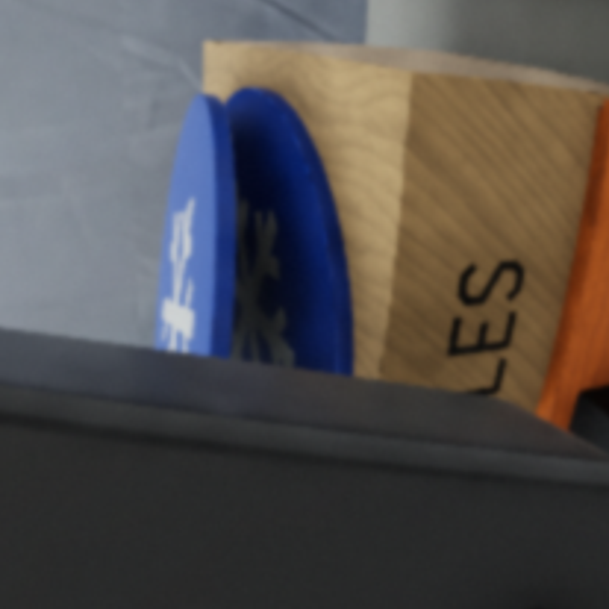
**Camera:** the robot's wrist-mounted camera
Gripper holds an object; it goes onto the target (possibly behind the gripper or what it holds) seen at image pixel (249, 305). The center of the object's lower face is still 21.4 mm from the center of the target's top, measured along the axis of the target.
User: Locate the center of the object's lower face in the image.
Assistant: (189,316)
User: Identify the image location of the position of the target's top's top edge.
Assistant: (226,98)
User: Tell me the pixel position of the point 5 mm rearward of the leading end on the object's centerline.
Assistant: (175,315)
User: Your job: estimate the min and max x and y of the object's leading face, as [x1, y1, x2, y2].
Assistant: [164, 95, 236, 539]
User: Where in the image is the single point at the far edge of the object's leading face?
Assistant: (167,319)
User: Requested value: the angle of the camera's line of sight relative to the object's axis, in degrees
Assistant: 82°
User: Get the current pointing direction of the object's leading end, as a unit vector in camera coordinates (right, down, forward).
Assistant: [0.98, 0.05, 0.18]
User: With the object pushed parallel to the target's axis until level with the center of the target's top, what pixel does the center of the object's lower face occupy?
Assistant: (250,310)
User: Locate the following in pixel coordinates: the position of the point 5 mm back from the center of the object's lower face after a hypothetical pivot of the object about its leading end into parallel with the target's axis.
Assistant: (175,318)
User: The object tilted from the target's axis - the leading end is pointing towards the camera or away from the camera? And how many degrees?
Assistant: towards, 3°
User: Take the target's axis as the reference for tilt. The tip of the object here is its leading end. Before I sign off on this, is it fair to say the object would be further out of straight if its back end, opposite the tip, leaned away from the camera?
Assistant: Yes
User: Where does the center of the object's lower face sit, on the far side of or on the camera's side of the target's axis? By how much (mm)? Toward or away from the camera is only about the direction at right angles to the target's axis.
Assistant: Unclear from this view: probably between 6.0 mm to the camera's side and 10.0 mm to the far side. A closer look or another angle would help.
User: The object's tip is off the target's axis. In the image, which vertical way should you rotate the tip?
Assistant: Up
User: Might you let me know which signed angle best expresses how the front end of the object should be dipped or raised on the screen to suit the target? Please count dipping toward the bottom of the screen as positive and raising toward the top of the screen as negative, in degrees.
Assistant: -10°
